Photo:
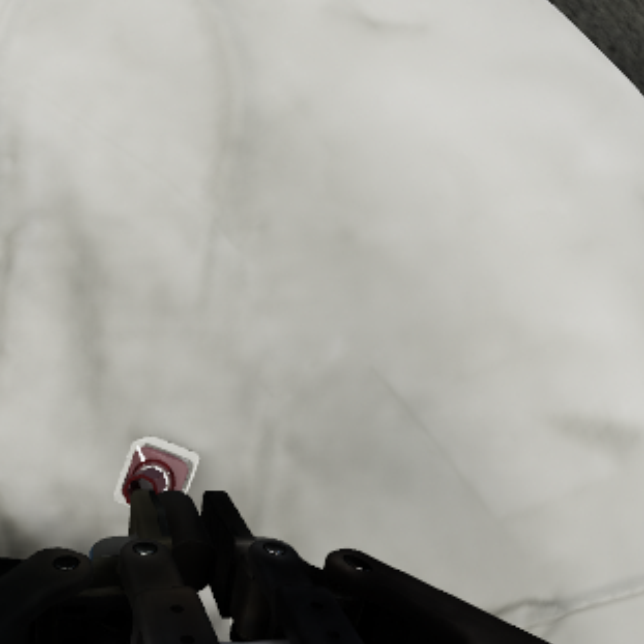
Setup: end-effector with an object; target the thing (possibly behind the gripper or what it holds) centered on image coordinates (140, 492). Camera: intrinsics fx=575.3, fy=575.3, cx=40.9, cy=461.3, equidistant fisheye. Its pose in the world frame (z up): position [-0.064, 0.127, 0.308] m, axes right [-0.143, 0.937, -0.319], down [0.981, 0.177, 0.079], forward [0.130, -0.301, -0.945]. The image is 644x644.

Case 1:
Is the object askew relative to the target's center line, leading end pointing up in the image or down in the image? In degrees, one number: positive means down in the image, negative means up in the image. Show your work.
Leading end at [170, 513]
30 mm back along its center line: [186, 560]
If it were straight, that would be at [158, 532]
The difference has a component of 28.3 px down in the image
At about 3.59 px/mm, that's 28.3 / 3.59 = 7.9 mm
Its back end leans asin(7.9 / 30) = 15° that way, so its leading end points up in the image
So: -15
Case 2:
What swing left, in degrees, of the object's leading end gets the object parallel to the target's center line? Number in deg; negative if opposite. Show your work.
Leading end at [170, 513]
30 mm back along its center line: [186, 560]
If it were straight, that would be at [158, 532]
The difference has a component of 27.8 px right
At about 3.65 px/mm, that's 27.8 / 3.65 = 7.6 mm
Its back end leans asin(7.6 / 30) = 15° that way, so its leading end points left
So: -15
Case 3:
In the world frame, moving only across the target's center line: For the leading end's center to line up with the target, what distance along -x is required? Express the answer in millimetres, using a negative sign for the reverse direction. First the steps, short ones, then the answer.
Move right ≈ -12.0 mm, along [-0.15, 0.99, 0.00]
Move down in the image ≈ -4.6 mm, along [0.99, 0.15, 0.00]
x: -12.0 × -0.15 + -4.6 × 0.99 = -2.8 mm
So: 2.8
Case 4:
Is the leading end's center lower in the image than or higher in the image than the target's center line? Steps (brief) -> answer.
Leading end at [170, 513], target at [140, 492]
Gap along the axis ≈ 14.4 mm
Pushed straight on, it lands at [174, 506]
Its miss has a component of 13.3 px down in the image
Scale that way ≈ 2.87 px/mm
Offset = 13.3 / 2.87 = 4.6 mm
So: Lower
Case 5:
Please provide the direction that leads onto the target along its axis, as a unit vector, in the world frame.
[0.00, 0.00, -1.00]
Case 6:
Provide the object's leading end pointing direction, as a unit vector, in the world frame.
[-0.22, -0.29, -0.93]
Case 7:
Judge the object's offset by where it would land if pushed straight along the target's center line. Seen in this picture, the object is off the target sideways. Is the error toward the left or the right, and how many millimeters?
Toward the right, 12.0 mm
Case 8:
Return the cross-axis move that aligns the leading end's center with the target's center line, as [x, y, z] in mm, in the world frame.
[-2.8, -12.6, 0.0]
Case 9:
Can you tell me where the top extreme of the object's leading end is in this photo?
[172, 489]
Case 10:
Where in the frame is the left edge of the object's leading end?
[144, 515]
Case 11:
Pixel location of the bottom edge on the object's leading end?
[168, 537]
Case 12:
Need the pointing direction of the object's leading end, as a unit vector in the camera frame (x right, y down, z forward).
[0.06, -0.34, 0.94]
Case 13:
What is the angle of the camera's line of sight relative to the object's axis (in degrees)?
27
